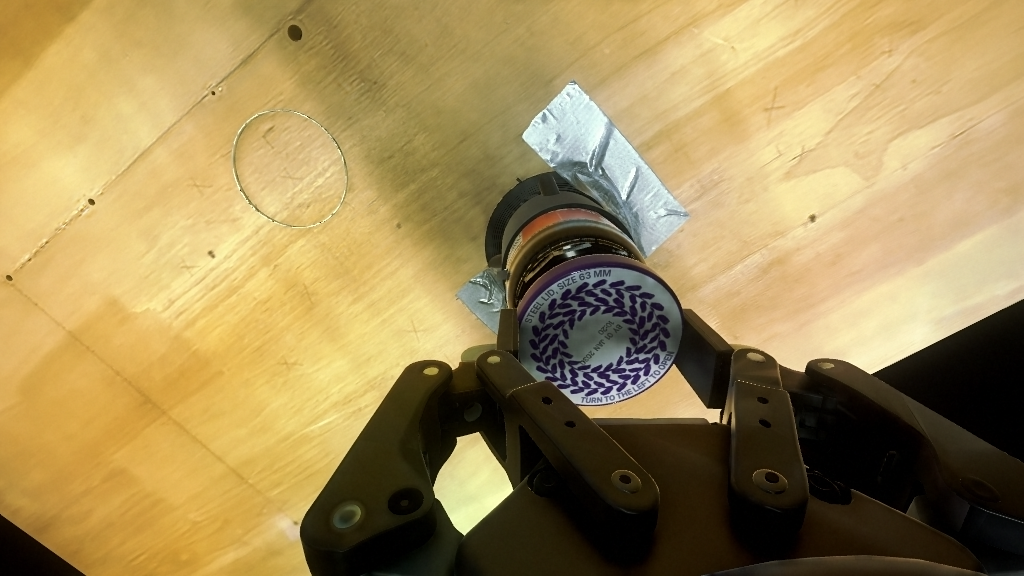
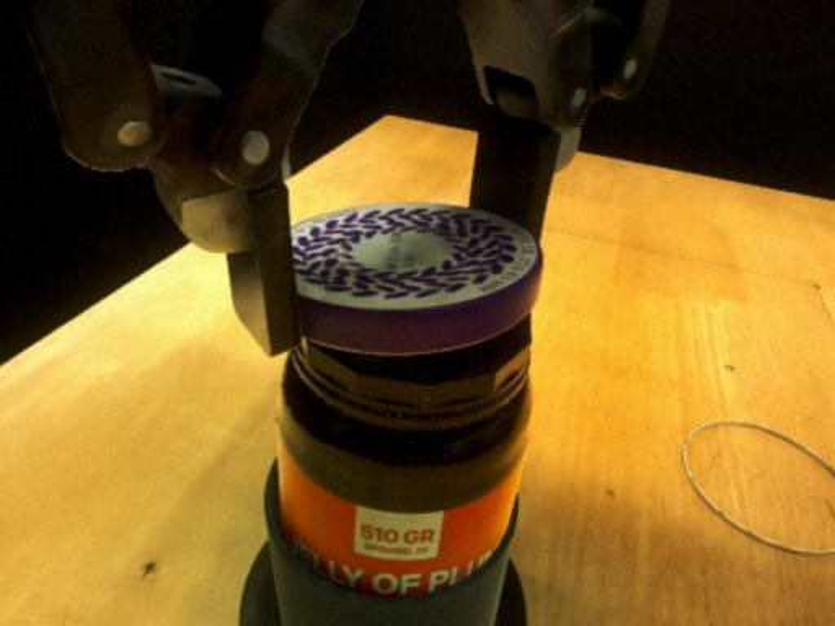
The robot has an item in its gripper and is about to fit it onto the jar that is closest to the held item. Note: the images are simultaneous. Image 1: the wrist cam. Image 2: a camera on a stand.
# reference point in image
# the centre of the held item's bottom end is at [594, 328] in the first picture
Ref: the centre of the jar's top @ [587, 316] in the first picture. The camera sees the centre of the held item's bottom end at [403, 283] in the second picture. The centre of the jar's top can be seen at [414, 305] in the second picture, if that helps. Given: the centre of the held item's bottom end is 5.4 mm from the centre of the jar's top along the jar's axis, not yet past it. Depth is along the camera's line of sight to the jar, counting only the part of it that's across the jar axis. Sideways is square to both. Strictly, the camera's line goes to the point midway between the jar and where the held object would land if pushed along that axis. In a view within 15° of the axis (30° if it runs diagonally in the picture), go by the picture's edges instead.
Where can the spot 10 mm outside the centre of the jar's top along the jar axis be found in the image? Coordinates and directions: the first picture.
[592, 326]

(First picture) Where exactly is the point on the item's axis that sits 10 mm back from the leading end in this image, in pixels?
[599, 342]

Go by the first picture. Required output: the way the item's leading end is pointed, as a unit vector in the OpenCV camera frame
[-0.01, -0.45, 0.89]

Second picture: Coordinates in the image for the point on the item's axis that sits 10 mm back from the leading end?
[402, 245]

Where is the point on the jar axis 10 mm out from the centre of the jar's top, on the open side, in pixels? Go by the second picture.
[418, 270]

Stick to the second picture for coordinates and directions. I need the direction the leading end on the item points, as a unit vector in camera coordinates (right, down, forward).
[0.02, 0.88, 0.48]

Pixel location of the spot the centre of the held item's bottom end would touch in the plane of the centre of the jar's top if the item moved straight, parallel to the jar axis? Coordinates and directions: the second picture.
[401, 301]

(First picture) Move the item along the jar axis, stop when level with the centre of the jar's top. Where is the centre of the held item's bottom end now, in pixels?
[591, 323]

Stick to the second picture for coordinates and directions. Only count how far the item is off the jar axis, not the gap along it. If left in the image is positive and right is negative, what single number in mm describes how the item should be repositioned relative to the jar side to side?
-3.3 mm

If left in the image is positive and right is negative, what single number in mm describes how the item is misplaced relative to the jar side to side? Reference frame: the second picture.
+3.3 mm

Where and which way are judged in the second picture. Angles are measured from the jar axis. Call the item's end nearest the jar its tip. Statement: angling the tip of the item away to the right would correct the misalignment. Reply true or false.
false

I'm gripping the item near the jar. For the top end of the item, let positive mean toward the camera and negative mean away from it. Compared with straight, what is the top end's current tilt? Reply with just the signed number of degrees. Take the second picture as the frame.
-5

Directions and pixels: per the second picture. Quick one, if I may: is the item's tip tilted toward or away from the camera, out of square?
Toward

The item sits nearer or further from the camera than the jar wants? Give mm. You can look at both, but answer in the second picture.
Further, 1.2 mm.
